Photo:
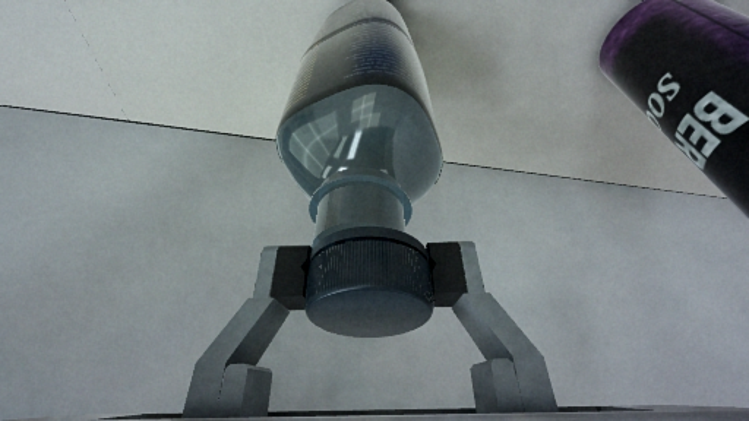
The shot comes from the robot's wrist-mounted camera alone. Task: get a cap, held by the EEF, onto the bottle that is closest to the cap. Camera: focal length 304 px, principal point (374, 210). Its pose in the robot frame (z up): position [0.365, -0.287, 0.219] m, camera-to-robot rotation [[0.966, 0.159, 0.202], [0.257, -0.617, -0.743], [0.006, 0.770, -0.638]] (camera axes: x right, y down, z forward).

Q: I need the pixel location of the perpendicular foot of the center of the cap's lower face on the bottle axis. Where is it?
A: (359, 262)
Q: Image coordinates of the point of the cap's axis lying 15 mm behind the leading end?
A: (369, 304)
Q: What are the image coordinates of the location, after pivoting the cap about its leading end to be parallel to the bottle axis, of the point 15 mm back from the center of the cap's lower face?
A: (369, 305)
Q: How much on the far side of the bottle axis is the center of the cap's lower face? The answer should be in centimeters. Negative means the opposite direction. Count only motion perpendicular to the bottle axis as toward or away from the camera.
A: -0.04
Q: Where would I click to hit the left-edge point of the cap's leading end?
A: (311, 261)
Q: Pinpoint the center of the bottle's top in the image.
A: (359, 251)
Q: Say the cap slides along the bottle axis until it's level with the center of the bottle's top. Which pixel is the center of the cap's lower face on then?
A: (369, 250)
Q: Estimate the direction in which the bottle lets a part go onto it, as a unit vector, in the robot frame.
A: [0.00, 0.00, -1.00]
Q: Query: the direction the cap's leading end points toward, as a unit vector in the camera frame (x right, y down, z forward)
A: [-0.01, -0.76, 0.65]
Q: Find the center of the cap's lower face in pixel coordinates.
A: (369, 261)
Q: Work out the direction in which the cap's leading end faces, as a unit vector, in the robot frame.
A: [0.00, -0.02, -1.00]
